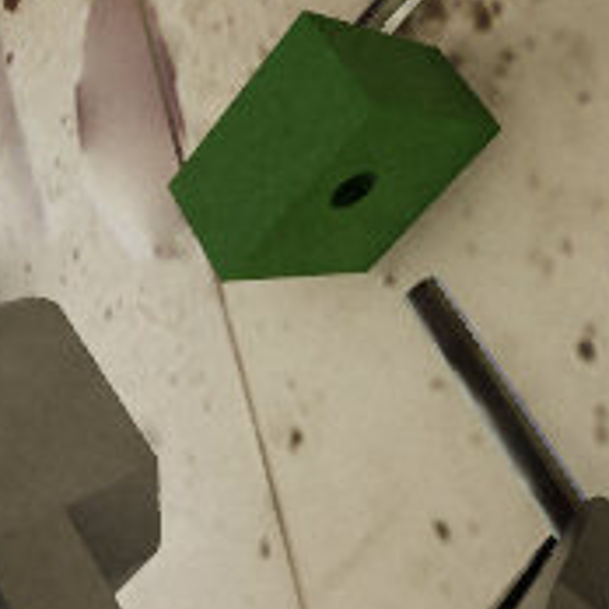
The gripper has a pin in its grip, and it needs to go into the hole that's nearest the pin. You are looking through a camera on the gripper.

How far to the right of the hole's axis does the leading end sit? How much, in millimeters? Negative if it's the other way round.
0
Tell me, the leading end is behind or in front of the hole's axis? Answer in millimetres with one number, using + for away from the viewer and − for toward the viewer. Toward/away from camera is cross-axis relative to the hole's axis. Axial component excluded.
0
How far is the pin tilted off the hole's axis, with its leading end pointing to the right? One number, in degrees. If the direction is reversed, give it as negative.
1
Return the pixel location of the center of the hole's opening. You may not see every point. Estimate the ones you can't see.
(353, 190)
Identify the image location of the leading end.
(421, 289)
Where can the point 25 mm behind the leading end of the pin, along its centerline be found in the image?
(489, 392)
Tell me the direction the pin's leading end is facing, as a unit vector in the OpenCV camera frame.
[-0.54, -0.73, 0.42]
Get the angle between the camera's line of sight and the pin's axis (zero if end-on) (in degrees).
72 degrees
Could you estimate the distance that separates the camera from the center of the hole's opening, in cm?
20.1 cm
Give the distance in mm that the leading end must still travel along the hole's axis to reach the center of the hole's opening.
27 mm
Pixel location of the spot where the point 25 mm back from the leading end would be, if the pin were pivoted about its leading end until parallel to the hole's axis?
(490, 391)
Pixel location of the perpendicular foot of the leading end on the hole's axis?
(420, 289)
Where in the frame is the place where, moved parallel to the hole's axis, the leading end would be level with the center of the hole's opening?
(355, 190)
